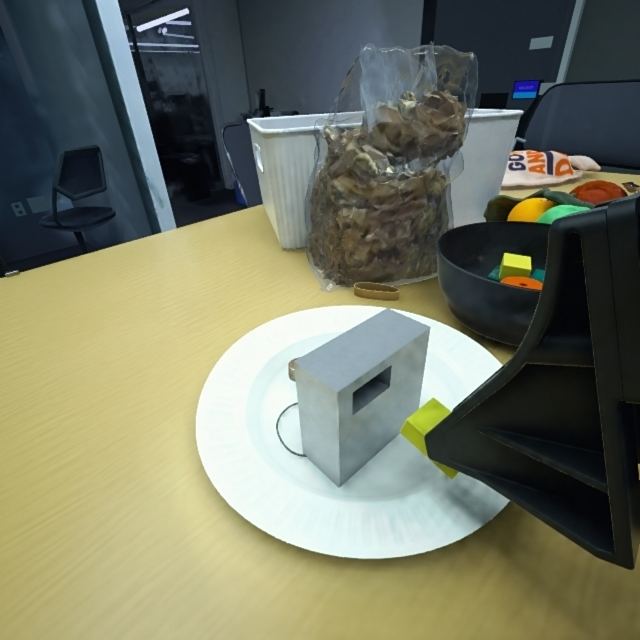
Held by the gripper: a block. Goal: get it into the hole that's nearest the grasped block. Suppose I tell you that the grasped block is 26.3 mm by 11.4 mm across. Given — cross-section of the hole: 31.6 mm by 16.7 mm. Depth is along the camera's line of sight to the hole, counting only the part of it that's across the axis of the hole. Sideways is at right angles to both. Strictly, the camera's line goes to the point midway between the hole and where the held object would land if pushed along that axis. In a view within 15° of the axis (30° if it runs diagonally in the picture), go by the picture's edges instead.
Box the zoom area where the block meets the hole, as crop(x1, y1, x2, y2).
crop(310, 320, 450, 460)
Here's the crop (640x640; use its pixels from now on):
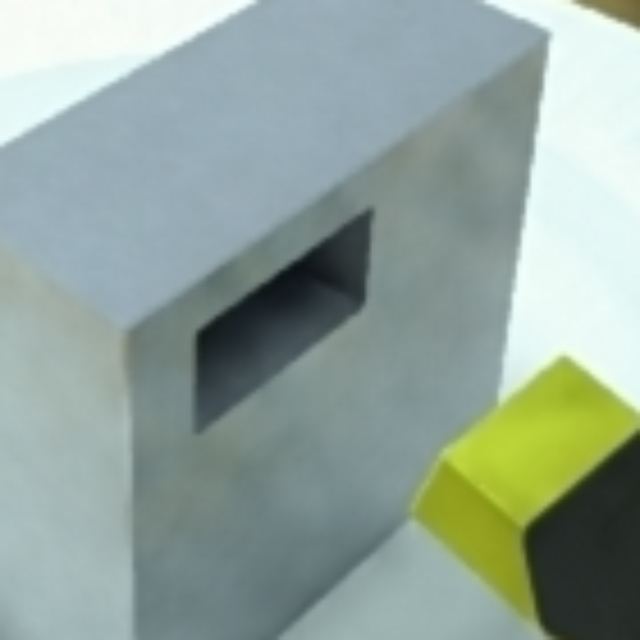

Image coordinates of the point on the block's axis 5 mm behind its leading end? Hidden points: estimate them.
(522, 459)

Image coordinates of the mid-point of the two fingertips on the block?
(593, 515)

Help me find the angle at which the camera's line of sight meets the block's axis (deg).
81°

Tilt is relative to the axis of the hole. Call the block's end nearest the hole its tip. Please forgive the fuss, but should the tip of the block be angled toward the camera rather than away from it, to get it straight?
No

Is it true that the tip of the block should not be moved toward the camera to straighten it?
Yes

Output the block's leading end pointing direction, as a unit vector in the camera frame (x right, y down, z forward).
[-0.67, -0.56, 0.49]

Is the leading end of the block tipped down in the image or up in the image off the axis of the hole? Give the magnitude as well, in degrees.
Up, 9°

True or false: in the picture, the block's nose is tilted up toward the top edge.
True

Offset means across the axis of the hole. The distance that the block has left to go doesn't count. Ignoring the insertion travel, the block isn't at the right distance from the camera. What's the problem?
It's too far from the camera.

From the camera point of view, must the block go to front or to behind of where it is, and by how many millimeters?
To front, 10.3 mm

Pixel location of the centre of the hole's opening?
(285, 318)

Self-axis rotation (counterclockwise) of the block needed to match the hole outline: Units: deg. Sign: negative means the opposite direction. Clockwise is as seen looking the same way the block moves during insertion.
+7

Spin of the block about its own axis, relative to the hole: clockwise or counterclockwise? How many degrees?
Clockwise, 7°

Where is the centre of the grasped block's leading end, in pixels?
(487, 428)

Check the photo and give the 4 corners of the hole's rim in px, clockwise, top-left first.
(194, 331), (373, 203), (365, 306), (193, 438)

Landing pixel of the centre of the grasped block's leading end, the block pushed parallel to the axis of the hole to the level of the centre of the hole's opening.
(326, 327)
